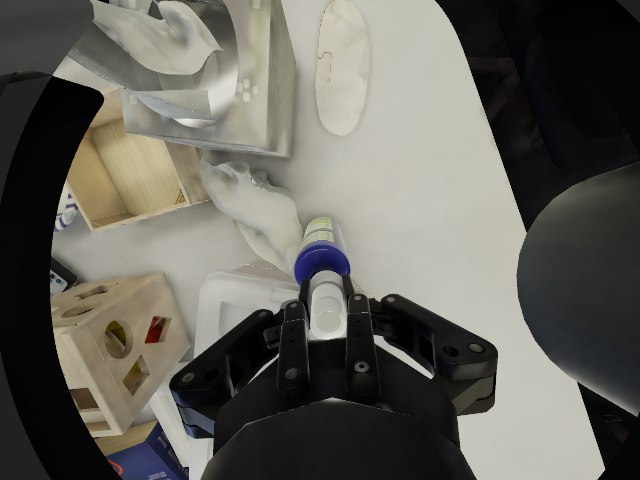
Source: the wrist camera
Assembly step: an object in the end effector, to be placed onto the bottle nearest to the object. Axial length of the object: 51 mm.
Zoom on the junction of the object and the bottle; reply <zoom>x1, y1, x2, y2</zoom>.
<zoom>290, 230, 390, 330</zoom>
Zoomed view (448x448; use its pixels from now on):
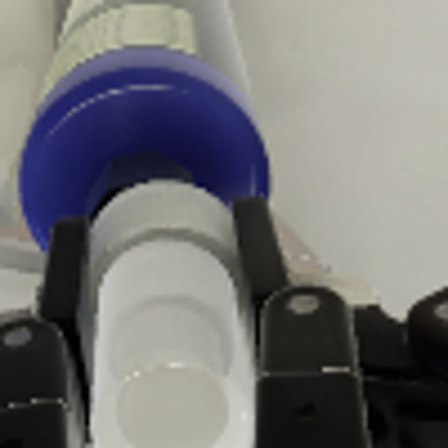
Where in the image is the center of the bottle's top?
[143, 235]
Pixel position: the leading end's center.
[164, 251]
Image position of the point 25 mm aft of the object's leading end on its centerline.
[168, 327]
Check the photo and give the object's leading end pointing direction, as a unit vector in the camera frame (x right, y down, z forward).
[0.01, -0.28, 0.96]
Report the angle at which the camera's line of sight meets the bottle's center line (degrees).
27
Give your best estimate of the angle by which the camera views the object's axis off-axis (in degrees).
28
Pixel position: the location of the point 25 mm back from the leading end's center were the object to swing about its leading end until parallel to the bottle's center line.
[165, 327]
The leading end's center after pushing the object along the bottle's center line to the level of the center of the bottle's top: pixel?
[164, 244]
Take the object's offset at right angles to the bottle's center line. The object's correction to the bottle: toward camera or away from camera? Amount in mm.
Toward camera, 1.7 mm.
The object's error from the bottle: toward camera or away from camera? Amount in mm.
Away from camera, 1.7 mm.
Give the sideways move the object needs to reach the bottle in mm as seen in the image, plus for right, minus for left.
-3.8 mm
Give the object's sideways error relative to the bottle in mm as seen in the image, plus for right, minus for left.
+3.8 mm
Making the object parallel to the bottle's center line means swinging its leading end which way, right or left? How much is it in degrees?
1 deg right
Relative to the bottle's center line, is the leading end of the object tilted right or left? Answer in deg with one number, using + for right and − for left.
-1
